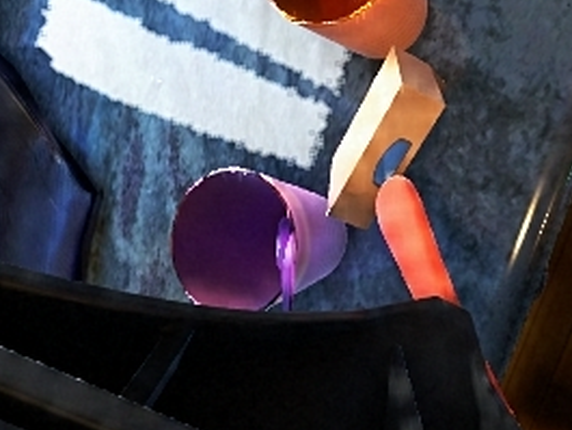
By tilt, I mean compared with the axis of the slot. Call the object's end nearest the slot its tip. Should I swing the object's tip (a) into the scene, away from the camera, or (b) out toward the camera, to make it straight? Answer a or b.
a

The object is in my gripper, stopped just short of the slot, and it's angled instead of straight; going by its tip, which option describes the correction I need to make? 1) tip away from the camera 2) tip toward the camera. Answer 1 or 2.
1

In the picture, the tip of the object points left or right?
left

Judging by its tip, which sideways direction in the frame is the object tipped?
Left

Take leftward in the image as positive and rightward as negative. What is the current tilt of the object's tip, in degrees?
11°

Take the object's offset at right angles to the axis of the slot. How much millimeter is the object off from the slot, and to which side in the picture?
1.8 mm to the left

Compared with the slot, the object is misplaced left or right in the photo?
Left
